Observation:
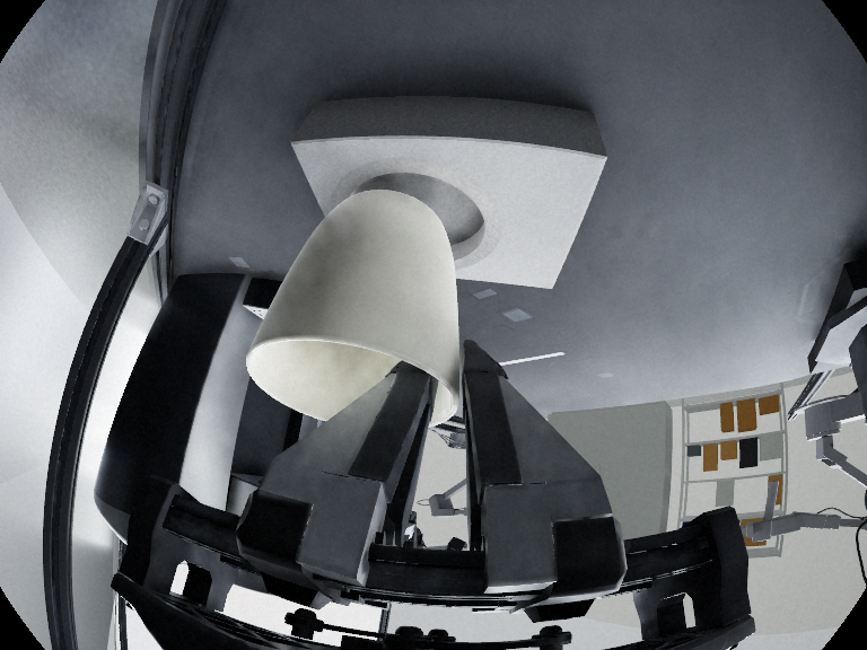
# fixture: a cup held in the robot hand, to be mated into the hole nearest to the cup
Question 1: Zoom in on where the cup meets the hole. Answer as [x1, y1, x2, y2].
[200, 140, 530, 470]
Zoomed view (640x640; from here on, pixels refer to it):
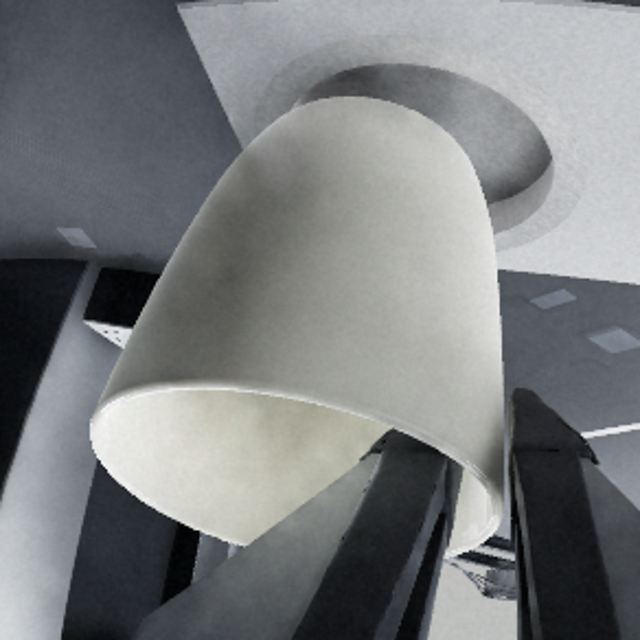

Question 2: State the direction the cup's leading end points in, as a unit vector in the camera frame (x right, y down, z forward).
[0.08, -0.82, 0.57]

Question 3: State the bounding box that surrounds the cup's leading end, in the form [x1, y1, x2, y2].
[255, 93, 477, 264]

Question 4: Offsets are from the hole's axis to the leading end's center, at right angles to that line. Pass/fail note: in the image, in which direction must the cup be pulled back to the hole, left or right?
Right

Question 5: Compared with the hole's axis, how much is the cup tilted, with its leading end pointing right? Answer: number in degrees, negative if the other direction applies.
-1

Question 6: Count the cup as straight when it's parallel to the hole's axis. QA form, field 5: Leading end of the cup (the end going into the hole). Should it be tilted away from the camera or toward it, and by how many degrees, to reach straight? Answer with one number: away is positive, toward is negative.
-12°

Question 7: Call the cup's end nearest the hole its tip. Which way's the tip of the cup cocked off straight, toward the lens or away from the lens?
Away

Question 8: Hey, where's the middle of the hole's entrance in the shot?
(416, 165)

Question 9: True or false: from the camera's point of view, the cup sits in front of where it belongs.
False

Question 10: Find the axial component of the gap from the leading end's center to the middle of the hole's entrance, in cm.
0.7 cm

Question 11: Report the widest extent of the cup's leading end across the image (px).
225 px

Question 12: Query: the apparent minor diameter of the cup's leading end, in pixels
168 px

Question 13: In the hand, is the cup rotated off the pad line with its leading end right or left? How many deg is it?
Right, 1 deg

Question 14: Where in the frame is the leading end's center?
(364, 188)

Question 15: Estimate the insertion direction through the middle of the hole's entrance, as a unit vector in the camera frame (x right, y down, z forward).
[0.15, -0.91, 0.39]

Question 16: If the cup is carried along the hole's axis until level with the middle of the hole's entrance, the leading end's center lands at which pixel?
(369, 168)
